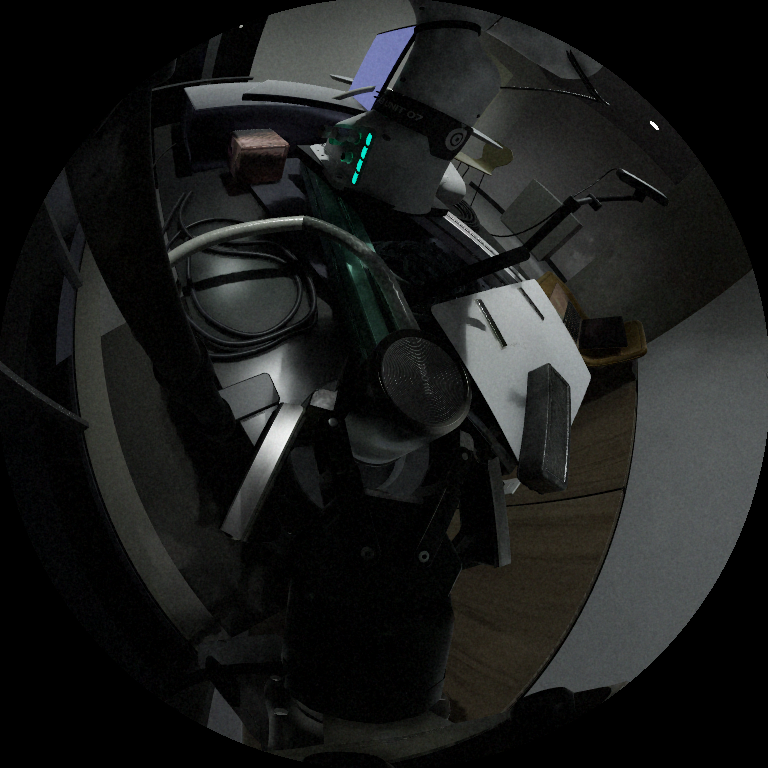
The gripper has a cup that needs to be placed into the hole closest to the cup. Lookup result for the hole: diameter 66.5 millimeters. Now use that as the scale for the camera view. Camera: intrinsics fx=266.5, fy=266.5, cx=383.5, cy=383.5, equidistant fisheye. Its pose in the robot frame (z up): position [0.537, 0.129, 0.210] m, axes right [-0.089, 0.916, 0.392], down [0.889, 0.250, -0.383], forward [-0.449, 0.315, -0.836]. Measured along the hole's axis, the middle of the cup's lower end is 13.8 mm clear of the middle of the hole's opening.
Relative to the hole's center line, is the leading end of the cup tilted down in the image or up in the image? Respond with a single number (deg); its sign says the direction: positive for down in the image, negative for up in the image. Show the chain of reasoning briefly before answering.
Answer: Leading end at (373, 421)
50 mm back along its center line: (407, 392)
If it were straight, that would be at (407, 395)
The difference has a component of 3.0 px up in the image
At about 1.75 px/mm, that's 3.0 / 1.75 = 1.7 mm
Its back end leans asin(1.7 / 50) = 2° that way, so its leading end points down in the image
Answer: 2

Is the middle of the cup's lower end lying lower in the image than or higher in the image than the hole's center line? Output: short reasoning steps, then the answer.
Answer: Leading end at (373, 421), hole at (365, 446)
Gap along the axis ≈ 13.8 mm
Pushed straight in, it lands at (366, 425)
Its miss has a component of 20.6 px up in the image
Scale that way ≈ 1.34 px/mm
Offset = 20.6 / 1.34 = 15.4 mm
Answer: Higher

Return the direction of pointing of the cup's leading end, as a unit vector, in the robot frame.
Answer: [0.03, 0.00, -1.00]

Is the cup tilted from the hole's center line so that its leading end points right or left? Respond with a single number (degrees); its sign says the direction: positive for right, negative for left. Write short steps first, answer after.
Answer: Leading end at (373, 421)
50 mm back along its center line: (407, 392)
If it were straight, that would be at (407, 395)
The difference has a component of 0.4 px right
At about 1.7 px/mm, that's 0.4 / 1.7 = 0.2 mm
Its back end leans asin(0.2 / 50) = 0° that way
Answer: 0

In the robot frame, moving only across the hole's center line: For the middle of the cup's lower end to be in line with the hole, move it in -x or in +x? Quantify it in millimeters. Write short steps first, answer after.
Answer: Move right ≈ -0.7 mm, along [-0.10, 1.00, 0.00]
Move down in the image ≈ 15.4 mm, along [1.00, 0.10, 0.00]
x: -0.7 × -0.1 + 15.4 × 1.0 = 15.5 mm
Answer: +x, 15.5 mm
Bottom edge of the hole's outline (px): (364, 492)
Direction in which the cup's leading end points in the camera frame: [-0.40, 0.41, 0.82]
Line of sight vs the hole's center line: 22°
